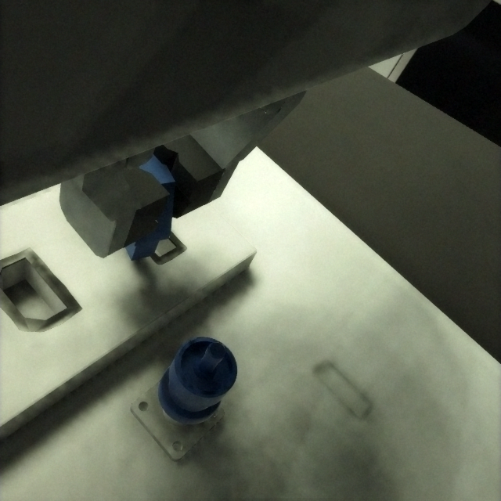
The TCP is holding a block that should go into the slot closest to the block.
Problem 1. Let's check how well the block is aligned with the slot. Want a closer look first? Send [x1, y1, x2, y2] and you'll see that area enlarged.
[30, 120, 250, 340]
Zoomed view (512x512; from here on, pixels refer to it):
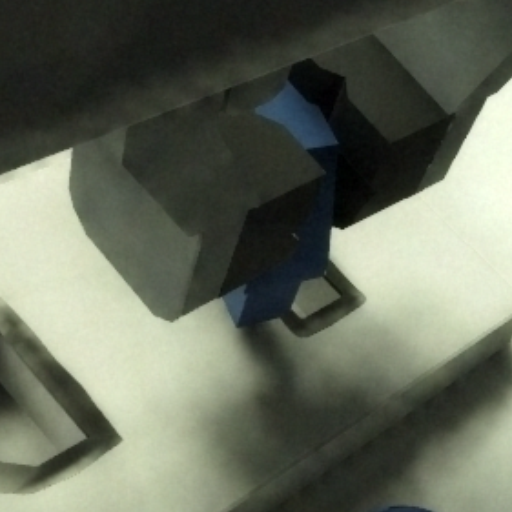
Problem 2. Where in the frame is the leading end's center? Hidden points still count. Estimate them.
[233, 259]
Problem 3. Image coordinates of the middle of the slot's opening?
[274, 256]
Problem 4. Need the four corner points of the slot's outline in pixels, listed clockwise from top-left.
[203, 217], [249, 196], [345, 295], [301, 320]
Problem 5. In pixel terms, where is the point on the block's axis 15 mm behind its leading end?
[258, 181]
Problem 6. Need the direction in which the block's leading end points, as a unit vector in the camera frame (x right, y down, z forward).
[-0.38, 0.54, 0.75]
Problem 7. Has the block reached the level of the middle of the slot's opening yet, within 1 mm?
no
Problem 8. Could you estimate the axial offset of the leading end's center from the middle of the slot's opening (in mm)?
4.0
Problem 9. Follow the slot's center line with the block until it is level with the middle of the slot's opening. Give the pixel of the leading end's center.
[228, 280]
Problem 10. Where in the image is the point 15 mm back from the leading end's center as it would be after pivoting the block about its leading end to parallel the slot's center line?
[254, 173]
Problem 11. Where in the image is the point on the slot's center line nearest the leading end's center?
[280, 236]
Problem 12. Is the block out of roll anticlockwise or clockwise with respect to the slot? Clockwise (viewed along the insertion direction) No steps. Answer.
clockwise
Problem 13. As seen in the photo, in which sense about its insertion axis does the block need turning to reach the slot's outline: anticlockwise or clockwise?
anticlockwise
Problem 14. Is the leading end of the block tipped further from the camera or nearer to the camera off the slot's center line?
further
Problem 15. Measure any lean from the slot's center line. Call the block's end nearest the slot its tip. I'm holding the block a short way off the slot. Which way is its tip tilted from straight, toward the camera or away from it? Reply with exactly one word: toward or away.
away
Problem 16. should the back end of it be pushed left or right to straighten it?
left
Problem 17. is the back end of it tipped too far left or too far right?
right
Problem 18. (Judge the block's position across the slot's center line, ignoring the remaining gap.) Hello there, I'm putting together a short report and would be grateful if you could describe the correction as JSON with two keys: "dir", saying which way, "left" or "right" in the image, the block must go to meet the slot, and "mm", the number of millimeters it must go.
{"dir": "right", "mm": 4.7}
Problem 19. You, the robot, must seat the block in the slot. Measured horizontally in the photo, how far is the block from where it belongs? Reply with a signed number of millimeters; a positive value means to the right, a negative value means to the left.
-4.7 mm
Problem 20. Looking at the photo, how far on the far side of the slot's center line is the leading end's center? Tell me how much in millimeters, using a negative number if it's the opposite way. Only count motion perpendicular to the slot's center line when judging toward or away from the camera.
-5.7
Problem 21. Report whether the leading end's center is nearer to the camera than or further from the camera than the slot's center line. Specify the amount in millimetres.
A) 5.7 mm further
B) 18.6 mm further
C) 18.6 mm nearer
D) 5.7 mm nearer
D
